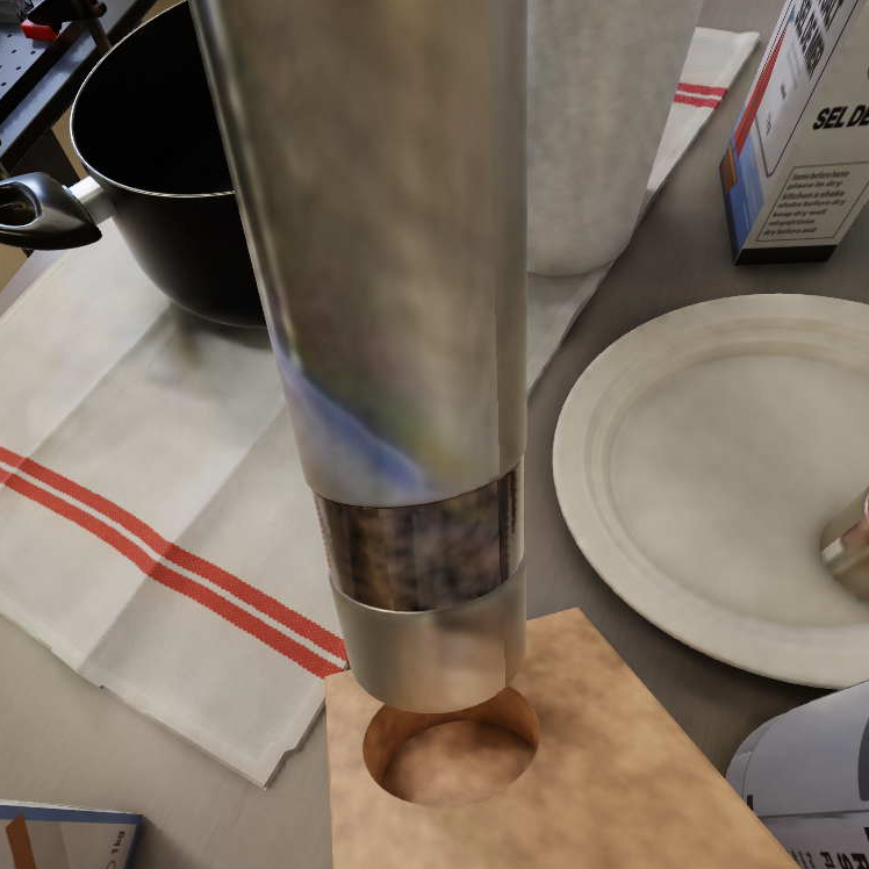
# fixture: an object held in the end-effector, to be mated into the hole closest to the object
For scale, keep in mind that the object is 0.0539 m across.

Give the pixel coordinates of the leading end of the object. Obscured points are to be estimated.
(435, 649)
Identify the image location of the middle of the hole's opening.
(447, 732)
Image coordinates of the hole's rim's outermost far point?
(433, 678)
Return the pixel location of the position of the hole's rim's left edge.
(362, 752)
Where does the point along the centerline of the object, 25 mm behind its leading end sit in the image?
(427, 584)
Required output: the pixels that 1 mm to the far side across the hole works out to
2.2
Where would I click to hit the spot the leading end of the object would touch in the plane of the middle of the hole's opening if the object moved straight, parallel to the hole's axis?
(452, 714)
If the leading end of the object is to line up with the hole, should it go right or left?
Left
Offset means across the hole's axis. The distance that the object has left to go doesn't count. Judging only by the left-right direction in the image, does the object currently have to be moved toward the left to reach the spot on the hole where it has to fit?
Yes
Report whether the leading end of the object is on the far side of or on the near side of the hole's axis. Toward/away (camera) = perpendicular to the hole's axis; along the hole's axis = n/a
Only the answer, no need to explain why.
Far side
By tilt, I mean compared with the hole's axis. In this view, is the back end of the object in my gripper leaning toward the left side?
No
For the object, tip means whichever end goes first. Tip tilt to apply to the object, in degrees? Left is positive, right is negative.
-6°
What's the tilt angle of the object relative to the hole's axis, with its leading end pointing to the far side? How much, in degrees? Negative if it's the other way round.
6
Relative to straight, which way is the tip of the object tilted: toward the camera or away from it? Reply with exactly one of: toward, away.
away
